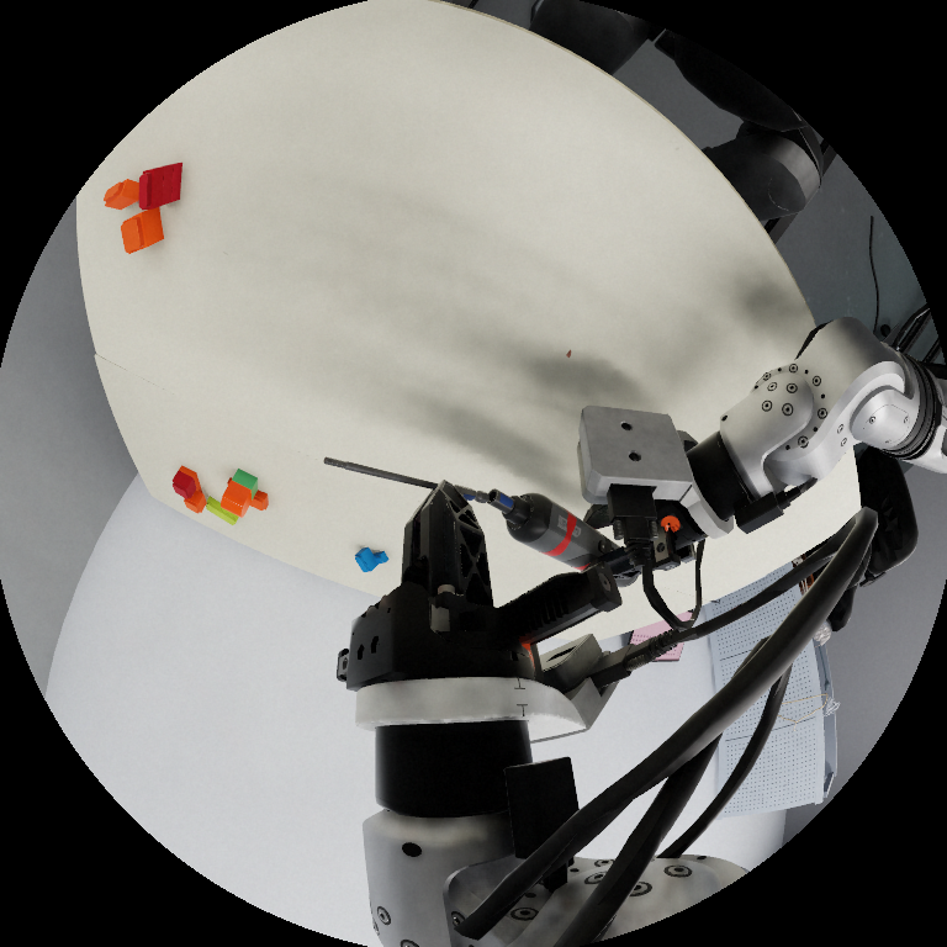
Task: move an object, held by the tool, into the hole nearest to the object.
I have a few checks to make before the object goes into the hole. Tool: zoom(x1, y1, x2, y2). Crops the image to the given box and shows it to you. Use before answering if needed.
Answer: zoom(420, 440, 550, 570)
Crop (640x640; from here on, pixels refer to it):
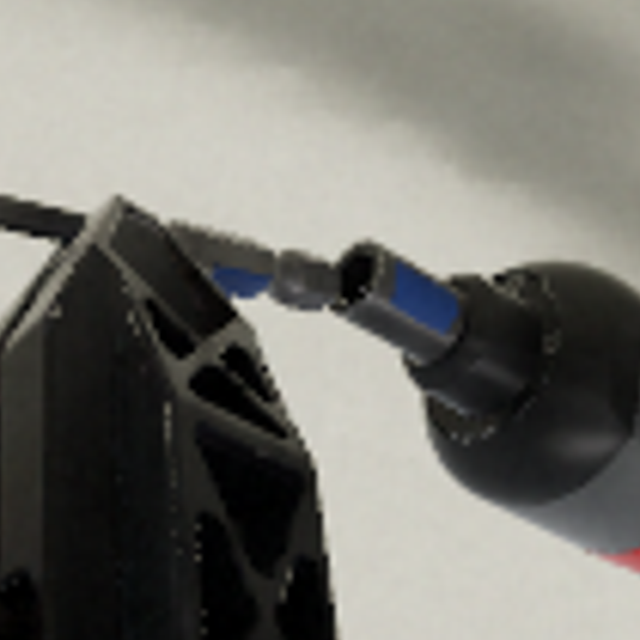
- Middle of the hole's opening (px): (352, 276)
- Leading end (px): (323, 285)
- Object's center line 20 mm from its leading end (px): (207, 259)
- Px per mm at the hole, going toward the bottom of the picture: 8.3
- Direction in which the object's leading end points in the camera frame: [0.66, 0.20, 0.72]
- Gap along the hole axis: 3.3 mm
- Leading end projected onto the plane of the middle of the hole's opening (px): (343, 296)
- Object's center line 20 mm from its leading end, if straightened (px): (194, 212)
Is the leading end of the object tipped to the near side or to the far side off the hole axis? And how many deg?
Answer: 17° to the far side
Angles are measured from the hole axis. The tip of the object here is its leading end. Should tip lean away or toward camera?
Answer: toward
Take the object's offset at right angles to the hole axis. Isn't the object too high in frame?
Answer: No
